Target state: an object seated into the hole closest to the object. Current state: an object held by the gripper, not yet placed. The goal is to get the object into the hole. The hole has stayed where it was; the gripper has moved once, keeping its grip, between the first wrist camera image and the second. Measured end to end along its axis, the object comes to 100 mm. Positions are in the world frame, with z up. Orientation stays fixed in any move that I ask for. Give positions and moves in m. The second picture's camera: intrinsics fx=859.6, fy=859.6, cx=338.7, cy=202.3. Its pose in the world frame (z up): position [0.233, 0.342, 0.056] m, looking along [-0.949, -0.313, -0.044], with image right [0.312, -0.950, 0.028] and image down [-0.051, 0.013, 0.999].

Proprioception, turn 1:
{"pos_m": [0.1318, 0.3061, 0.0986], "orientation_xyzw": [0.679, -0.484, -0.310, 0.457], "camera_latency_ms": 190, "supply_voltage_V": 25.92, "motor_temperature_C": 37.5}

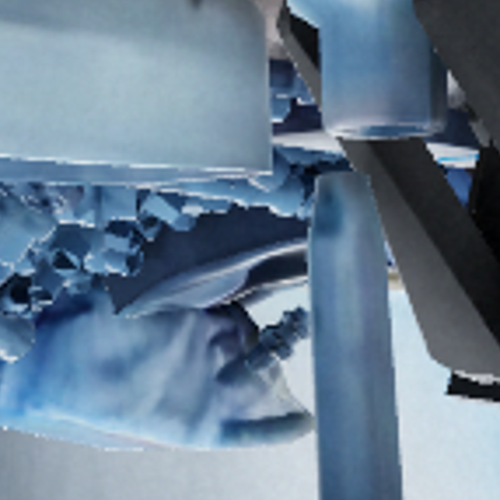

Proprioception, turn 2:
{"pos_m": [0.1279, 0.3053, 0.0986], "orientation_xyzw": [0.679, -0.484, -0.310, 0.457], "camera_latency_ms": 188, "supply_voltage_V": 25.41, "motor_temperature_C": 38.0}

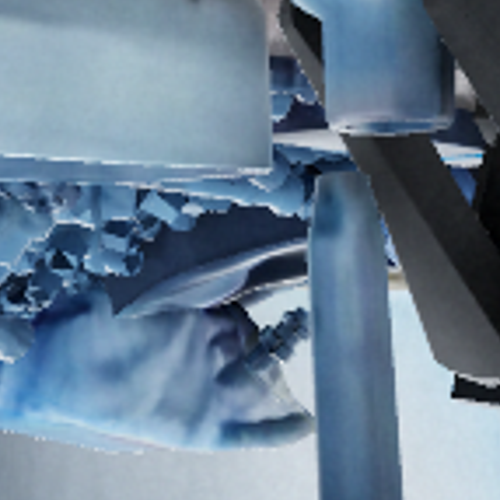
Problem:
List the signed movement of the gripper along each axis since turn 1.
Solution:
[-0.0039, -0.0008, 0.0000]
